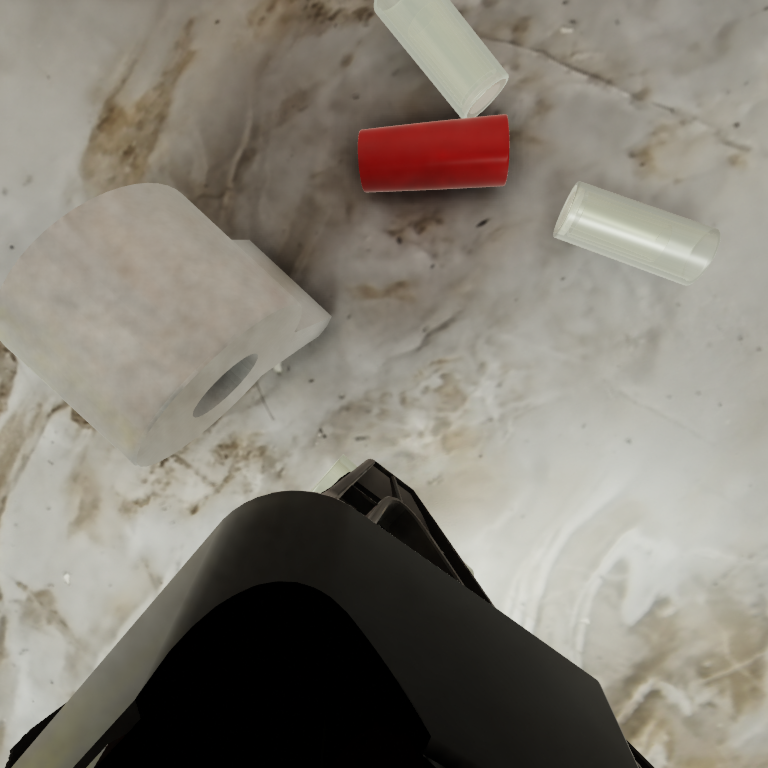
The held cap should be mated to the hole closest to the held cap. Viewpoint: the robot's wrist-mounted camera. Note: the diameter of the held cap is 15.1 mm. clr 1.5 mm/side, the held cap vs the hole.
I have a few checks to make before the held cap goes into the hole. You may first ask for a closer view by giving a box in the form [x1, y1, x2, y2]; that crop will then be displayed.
[90, 280, 390, 580]
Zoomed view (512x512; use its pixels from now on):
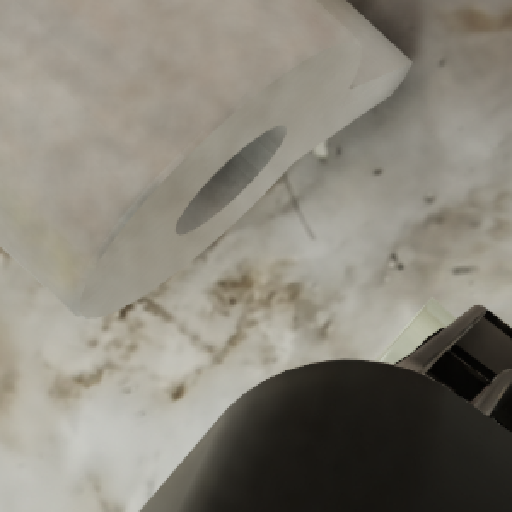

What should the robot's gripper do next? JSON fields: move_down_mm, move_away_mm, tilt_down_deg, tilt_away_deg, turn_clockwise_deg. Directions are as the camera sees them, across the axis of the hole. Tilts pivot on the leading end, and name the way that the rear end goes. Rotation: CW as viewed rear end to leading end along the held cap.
{"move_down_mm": -1.5, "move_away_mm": -0.2, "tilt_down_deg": 1, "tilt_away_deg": 1, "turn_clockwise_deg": 0}

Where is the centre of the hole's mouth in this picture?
x=232, y=180

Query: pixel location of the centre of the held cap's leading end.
x=391, y=343

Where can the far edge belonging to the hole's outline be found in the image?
x=243, y=190

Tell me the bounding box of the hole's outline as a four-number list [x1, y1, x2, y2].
[175, 125, 286, 234]

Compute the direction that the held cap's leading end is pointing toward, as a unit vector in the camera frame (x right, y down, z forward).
[-0.75, -0.66, 0.01]

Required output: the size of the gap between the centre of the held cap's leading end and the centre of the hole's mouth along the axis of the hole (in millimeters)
28

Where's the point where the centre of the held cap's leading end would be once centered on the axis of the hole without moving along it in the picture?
x=399, y=334

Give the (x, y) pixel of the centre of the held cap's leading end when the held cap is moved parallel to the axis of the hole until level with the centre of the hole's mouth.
x=223, y=189
